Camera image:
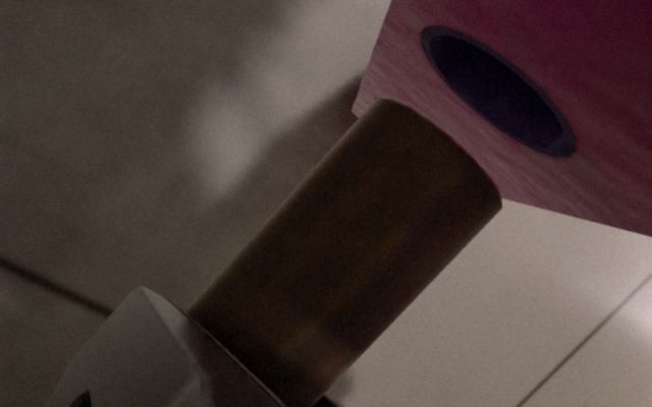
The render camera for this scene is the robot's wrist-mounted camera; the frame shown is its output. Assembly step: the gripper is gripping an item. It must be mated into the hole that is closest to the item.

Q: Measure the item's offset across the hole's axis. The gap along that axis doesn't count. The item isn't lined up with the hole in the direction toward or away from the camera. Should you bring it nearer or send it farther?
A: Farther
